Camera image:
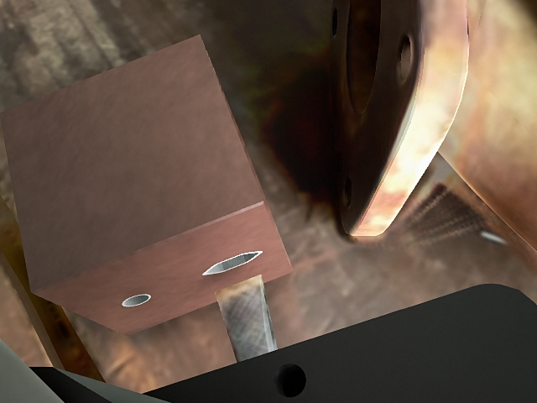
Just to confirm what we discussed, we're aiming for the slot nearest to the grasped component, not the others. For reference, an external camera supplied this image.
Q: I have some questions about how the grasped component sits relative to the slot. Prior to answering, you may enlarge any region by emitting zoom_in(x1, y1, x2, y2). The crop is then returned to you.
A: zoom_in(180, 230, 320, 370)
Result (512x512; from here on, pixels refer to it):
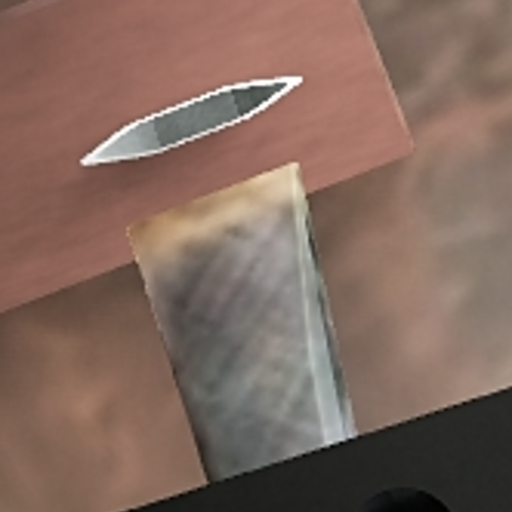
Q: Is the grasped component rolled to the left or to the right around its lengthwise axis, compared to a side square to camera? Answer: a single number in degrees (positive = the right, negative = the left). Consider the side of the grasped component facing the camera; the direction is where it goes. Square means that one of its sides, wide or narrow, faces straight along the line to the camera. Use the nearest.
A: -13
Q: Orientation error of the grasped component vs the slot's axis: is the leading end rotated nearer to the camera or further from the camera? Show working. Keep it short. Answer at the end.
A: If it were straight, the grasped component would be seen about 72° from end-on
It's seen about 65° from end-on
Its back end leans 72 - 65 = 7° nearer to the camera, so its leading end points further from the camera
Final answer: further
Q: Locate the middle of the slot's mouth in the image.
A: [191, 120]
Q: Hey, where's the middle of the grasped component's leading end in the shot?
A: [212, 195]
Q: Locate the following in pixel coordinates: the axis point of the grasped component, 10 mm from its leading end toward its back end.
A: [239, 297]
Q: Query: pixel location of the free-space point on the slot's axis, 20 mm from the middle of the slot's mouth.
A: [261, 326]
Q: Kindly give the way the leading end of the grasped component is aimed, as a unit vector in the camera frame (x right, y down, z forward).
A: [-0.26, -0.81, 0.53]
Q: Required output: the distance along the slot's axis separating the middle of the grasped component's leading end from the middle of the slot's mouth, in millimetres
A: 7.3
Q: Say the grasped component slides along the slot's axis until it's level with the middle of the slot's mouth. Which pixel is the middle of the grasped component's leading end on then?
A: [187, 122]
